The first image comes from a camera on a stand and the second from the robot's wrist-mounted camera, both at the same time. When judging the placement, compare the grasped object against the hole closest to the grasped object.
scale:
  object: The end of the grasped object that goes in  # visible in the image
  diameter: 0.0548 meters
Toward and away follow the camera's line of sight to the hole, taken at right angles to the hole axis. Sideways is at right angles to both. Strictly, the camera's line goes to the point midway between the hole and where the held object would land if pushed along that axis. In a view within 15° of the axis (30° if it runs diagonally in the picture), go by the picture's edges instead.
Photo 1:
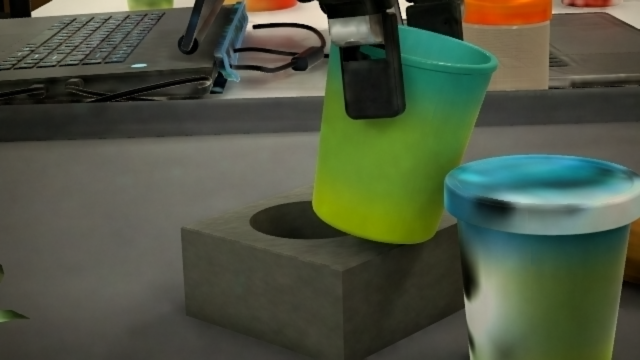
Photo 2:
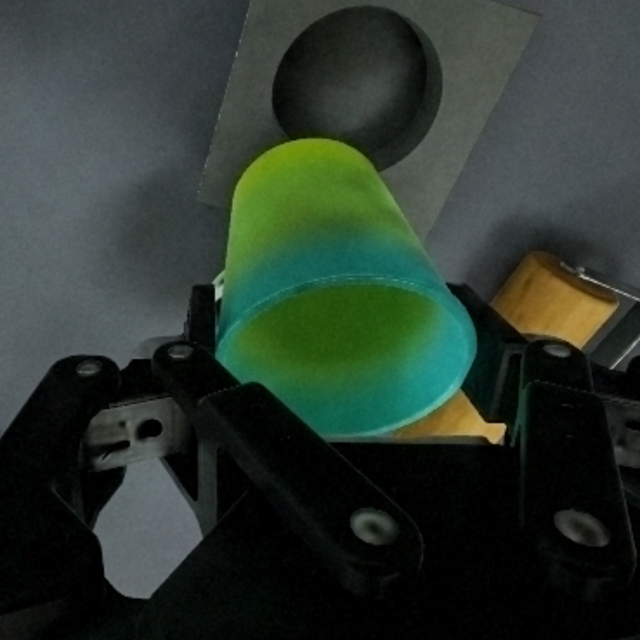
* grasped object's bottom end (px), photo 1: x=373, y=221
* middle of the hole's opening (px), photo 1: x=313, y=218
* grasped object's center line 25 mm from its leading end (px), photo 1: x=386, y=163
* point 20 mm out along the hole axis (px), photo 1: x=312, y=173
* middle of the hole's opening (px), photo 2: x=355, y=98
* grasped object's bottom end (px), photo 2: x=305, y=201
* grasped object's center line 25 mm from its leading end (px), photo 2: x=315, y=246
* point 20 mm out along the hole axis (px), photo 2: x=365, y=112
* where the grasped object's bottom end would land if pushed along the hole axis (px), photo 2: x=304, y=193
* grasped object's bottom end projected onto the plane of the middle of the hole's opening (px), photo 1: x=373, y=237

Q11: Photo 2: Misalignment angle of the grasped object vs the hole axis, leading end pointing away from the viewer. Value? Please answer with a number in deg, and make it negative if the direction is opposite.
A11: -13

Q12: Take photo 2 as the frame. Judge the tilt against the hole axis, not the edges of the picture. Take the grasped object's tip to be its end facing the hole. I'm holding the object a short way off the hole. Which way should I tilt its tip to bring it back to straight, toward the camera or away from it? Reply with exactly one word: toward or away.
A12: away

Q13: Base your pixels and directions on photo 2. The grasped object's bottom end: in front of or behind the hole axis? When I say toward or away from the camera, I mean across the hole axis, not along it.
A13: behind

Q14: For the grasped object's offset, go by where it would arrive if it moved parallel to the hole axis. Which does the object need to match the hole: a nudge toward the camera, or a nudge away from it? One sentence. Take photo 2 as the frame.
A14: It needs a nudge toward the camera.
